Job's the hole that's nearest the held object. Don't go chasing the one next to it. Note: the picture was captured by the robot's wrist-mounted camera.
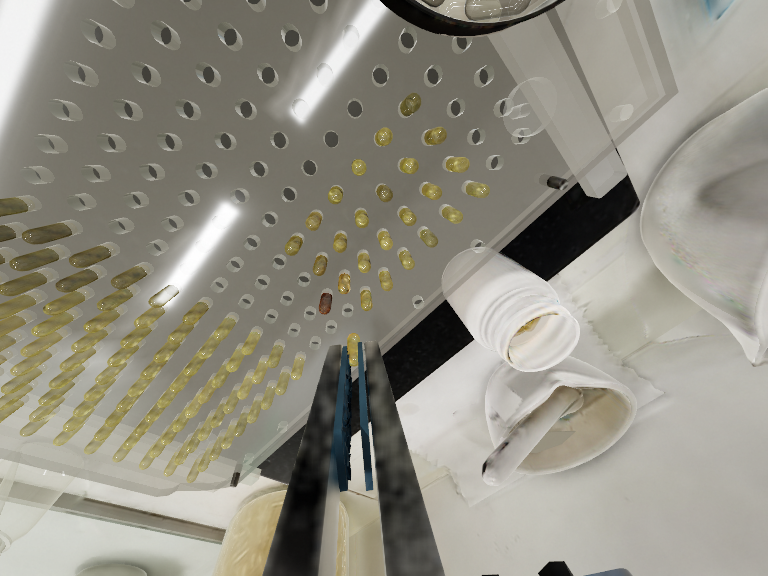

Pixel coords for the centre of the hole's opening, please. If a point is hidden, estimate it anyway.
[347, 312]
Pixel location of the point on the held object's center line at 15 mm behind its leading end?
[354, 357]
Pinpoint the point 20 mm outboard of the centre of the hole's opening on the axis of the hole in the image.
[347, 333]
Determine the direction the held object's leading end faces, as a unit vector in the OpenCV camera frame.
[-0.13, -0.46, 0.88]
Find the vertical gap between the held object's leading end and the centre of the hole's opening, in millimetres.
26 mm
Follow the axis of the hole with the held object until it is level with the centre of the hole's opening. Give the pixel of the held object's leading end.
[353, 307]
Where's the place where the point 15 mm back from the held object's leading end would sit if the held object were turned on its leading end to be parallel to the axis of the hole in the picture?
[353, 356]
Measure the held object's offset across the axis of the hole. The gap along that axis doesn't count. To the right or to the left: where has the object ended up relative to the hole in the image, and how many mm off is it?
To the right, 3 mm
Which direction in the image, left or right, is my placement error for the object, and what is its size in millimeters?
Right, 3 mm
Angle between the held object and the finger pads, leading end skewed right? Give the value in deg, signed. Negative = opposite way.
0
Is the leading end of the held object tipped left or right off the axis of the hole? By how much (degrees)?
left, 1 degree
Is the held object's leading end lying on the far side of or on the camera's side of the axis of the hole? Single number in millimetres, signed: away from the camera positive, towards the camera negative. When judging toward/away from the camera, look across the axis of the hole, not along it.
-4
